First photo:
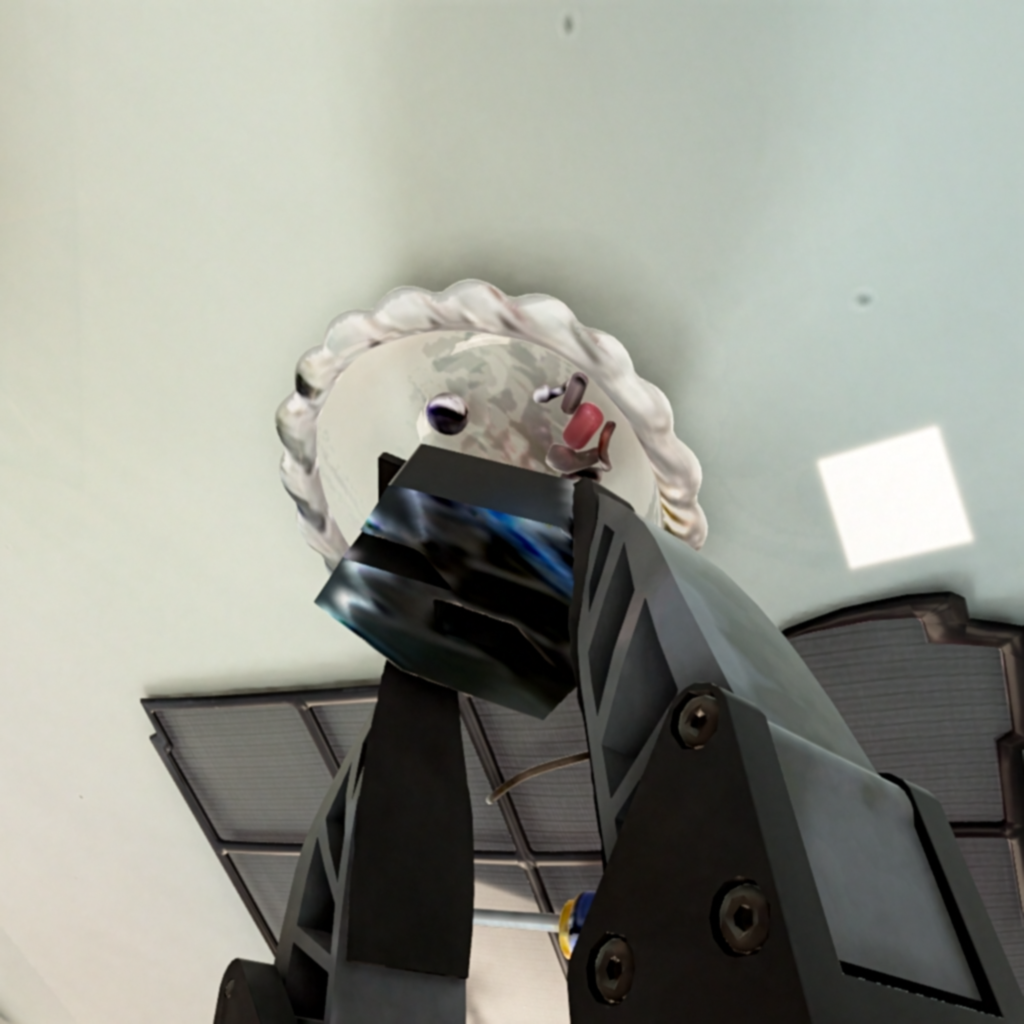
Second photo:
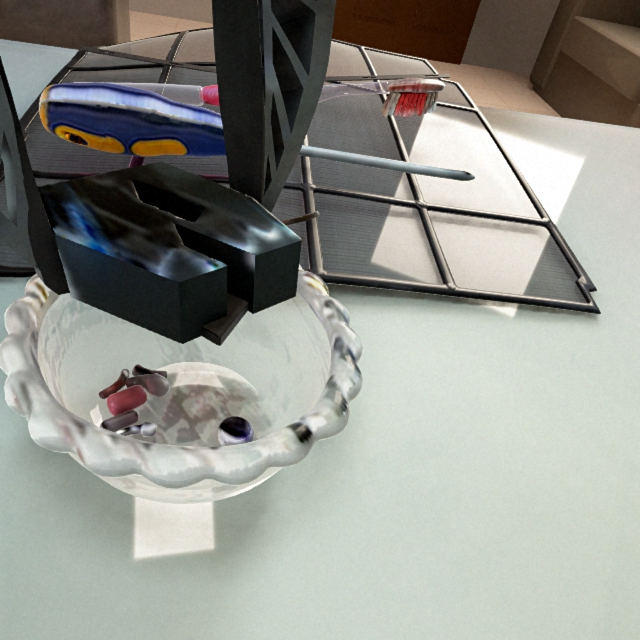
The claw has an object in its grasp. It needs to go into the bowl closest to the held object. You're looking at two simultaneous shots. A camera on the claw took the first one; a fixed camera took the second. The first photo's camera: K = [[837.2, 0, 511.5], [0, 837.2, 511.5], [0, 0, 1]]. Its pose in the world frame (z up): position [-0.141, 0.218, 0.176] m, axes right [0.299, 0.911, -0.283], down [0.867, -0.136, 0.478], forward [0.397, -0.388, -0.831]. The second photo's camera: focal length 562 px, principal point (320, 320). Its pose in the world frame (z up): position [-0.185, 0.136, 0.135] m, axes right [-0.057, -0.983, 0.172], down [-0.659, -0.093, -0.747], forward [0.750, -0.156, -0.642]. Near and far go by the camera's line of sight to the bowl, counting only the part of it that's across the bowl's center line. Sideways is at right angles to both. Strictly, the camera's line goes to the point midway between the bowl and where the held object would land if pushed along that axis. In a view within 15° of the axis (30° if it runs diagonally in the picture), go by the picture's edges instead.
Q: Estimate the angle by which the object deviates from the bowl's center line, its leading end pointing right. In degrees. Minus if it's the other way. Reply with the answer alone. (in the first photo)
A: -1
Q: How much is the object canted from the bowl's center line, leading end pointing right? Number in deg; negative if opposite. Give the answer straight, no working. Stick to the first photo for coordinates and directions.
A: -1
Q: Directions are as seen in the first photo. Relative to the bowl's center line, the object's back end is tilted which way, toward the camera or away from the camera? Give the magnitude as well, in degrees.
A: 0°
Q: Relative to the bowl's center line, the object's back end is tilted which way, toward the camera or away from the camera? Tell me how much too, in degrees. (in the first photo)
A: 0°
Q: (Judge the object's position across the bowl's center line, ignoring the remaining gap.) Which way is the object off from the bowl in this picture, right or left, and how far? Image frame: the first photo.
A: Right, 8 mm
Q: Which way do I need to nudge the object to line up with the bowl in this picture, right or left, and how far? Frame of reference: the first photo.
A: Left, 8 mm
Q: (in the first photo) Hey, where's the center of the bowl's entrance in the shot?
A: (475, 509)
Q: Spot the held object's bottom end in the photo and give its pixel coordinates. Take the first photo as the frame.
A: (494, 554)
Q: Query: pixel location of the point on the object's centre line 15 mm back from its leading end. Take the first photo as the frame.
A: (470, 600)
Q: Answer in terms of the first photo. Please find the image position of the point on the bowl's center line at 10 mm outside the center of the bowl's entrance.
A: (459, 534)
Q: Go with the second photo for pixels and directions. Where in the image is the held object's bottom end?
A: (170, 273)
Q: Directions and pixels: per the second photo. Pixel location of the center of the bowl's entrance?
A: (193, 323)
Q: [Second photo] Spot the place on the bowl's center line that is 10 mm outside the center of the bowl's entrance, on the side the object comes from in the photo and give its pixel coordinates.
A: (195, 293)
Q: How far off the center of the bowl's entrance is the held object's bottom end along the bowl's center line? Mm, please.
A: 12 mm
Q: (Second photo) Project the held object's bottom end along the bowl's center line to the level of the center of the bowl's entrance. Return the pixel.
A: (170, 309)
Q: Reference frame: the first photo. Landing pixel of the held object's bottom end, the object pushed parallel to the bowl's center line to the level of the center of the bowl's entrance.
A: (511, 524)
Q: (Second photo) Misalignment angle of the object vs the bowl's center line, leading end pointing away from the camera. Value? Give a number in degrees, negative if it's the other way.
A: -1
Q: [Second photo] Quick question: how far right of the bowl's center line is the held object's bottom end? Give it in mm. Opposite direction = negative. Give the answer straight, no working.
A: -6
